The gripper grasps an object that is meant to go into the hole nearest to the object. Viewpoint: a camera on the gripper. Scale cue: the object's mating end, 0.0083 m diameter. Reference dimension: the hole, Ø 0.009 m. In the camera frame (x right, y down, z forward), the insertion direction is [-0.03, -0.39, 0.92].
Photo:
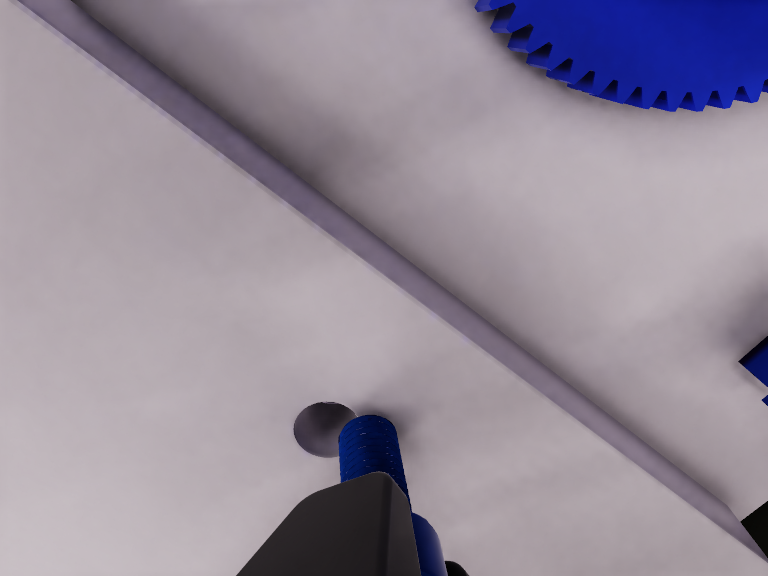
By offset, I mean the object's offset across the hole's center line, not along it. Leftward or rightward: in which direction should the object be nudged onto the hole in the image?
Leftward
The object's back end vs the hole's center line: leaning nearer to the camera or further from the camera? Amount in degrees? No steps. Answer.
0 degrees
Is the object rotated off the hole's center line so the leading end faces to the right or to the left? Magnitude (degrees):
Left, 4 degrees
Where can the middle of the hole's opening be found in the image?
[327, 431]
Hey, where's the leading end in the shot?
[367, 436]
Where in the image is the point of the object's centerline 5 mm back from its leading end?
[370, 460]
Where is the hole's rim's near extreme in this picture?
[328, 403]
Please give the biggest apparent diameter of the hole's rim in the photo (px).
66 px
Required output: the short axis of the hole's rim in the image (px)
54 px
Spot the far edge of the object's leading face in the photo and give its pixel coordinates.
[366, 461]
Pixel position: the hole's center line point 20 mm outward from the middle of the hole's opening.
[317, 543]
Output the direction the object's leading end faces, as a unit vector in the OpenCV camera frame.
[-0.09, -0.39, 0.92]
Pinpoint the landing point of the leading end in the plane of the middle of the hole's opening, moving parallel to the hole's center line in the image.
[367, 431]
